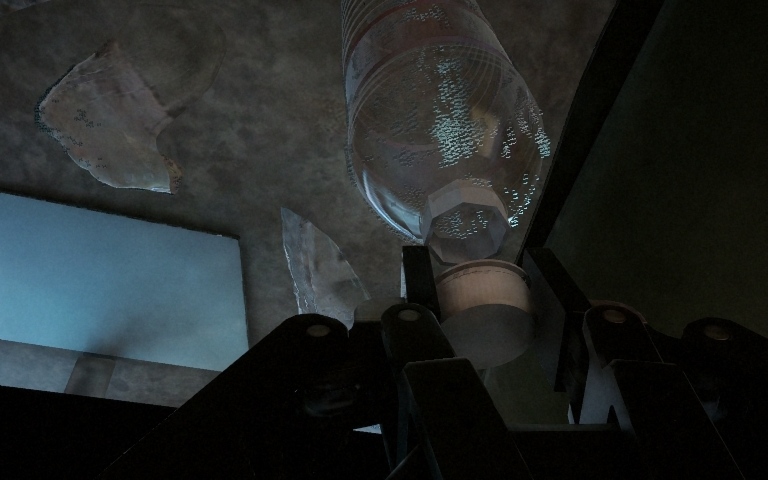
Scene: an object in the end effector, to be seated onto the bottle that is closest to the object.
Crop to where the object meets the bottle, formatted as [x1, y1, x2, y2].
[340, 110, 590, 360]
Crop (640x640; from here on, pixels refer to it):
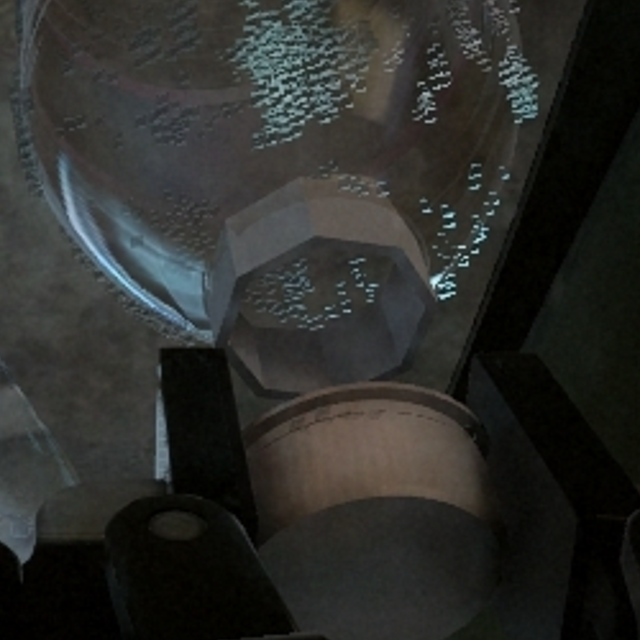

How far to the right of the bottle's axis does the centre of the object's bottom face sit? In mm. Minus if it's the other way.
-1.8

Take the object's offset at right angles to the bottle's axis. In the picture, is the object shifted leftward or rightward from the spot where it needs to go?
It's shifted leftward.

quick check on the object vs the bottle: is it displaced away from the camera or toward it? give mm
away from the camera, 7.4 mm

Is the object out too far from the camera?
Yes

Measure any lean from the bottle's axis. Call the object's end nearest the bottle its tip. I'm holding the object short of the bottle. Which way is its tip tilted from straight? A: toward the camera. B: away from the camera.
A
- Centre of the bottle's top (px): (325, 325)
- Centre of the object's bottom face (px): (349, 481)
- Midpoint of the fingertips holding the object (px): (340, 436)
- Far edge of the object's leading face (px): (372, 567)
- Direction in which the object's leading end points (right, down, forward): [-0.08, -0.67, 0.73]
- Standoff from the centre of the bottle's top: 16.7 mm
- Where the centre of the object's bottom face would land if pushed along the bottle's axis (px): (322, 376)
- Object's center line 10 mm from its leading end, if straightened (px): (367, 552)
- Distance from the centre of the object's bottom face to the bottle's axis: 7.6 mm
